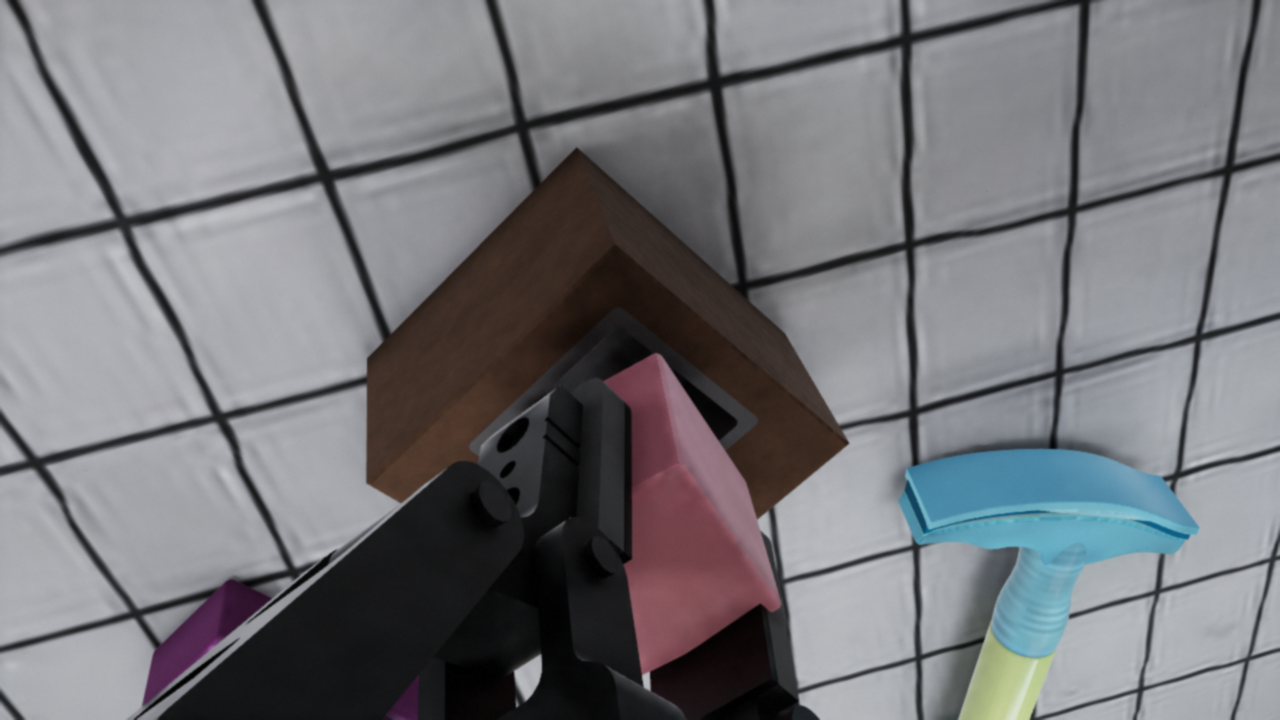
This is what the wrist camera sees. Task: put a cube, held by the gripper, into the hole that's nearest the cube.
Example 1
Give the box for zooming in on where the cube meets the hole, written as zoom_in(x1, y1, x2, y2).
zoom_in(410, 180, 900, 670)
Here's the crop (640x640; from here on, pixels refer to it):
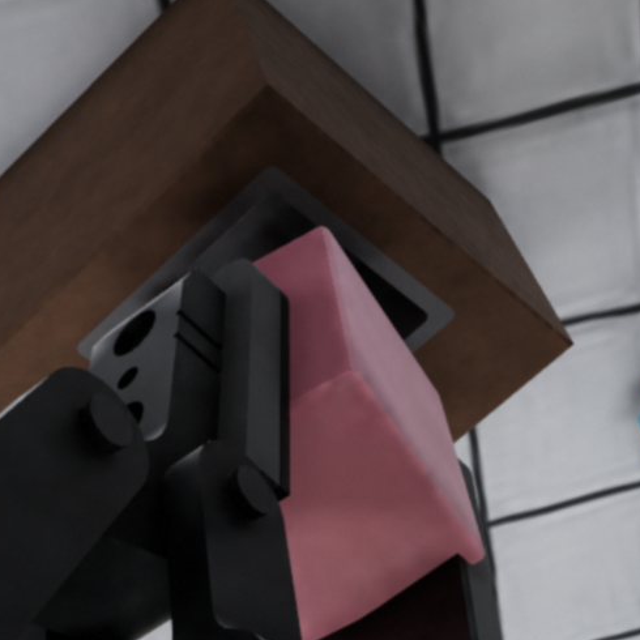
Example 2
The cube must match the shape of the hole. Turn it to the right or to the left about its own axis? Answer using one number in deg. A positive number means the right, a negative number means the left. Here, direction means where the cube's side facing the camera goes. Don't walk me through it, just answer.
-14
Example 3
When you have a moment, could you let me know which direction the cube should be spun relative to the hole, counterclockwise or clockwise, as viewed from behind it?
Counterclockwise
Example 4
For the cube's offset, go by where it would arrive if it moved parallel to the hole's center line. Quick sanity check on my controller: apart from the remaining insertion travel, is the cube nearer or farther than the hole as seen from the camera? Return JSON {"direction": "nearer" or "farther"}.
{"direction": "nearer"}
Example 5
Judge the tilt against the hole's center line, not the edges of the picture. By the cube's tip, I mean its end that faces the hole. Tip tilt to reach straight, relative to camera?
6° toward the camera.
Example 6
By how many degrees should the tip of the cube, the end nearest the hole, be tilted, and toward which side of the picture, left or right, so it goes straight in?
5° to the left
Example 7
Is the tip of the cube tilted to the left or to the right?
The tip is tilted to the right.
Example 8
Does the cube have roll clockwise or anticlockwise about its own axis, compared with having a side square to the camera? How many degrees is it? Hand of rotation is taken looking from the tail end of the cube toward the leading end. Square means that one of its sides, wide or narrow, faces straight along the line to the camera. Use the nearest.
24° anticlockwise
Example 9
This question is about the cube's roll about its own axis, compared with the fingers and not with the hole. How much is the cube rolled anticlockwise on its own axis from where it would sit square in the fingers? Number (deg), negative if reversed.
-10
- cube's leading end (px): (281, 366)
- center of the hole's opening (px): (270, 331)
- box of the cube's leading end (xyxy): [112, 220, 441, 498]
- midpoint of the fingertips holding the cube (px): (299, 433)
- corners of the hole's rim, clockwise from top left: (102, 346), (271, 189), (431, 316), (270, 455)
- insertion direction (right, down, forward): [-0.20, -0.55, 0.81]
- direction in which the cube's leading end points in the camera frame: [-0.09, -0.49, 0.87]
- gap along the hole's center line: 11 mm
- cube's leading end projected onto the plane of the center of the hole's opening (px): (266, 319)
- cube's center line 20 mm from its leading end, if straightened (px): (312, 468)
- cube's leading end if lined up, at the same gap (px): (285, 379)
